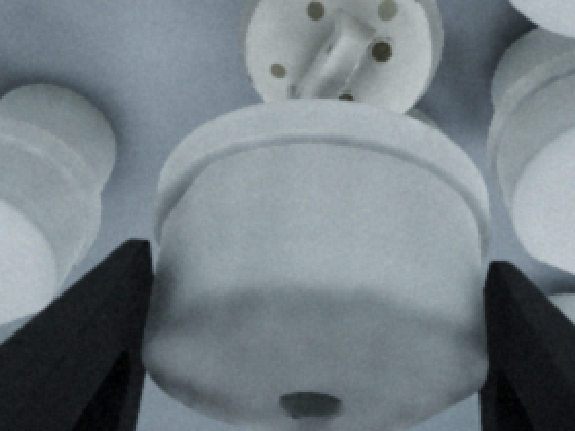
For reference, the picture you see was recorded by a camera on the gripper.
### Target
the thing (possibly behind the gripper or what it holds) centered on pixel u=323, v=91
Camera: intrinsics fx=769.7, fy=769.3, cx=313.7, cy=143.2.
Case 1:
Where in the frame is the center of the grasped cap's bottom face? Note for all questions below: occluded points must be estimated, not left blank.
(321, 211)
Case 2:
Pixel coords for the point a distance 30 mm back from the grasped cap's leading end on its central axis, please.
(310, 397)
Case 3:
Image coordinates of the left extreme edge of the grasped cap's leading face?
(159, 196)
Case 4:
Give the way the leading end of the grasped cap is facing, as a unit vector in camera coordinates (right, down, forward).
[0.05, -0.75, 0.66]
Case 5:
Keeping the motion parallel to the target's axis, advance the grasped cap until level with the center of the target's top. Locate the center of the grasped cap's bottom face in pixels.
(336, 83)
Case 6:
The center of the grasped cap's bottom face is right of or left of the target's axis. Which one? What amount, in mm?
right, 2 mm
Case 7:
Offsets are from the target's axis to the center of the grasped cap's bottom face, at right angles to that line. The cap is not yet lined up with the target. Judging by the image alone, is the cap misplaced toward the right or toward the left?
Toward the right
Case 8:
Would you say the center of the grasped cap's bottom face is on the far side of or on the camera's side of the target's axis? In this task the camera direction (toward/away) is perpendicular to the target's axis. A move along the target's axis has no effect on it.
camera's side
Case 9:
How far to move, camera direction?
2 mm away from the camera.
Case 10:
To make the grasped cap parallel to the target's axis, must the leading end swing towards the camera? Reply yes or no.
no
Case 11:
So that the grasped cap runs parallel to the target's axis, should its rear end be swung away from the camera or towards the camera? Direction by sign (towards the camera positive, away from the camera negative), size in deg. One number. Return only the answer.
+18.1
